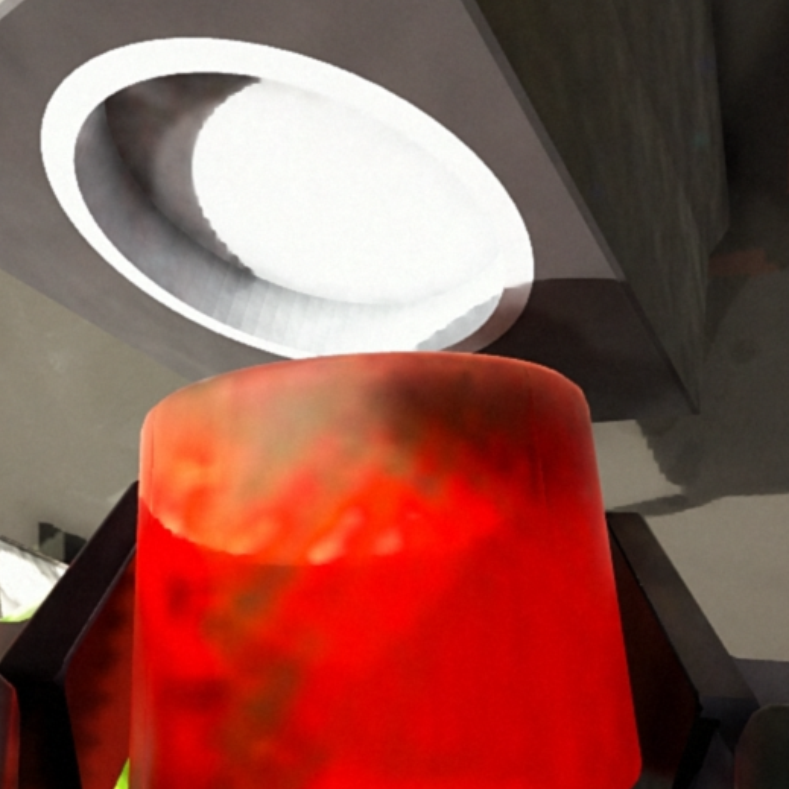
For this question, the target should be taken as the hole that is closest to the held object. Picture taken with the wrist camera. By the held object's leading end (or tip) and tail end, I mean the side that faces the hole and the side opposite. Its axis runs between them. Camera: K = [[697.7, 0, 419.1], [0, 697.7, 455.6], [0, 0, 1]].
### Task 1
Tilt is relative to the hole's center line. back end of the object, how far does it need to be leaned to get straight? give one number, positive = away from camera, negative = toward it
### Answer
-7°

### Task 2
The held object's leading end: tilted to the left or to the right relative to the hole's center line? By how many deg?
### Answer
left, 17°

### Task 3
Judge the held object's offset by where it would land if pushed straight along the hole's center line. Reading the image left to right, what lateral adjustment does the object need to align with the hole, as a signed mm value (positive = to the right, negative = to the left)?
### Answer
-14.2 mm
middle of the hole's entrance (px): (295, 254)
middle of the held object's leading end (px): (368, 411)
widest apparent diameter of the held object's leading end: 435 px
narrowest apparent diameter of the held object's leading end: 105 px
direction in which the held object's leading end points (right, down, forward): [-0.08, -0.98, 0.16]
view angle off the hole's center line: 57°
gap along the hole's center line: 19.6 mm
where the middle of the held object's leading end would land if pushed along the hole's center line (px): (398, 282)
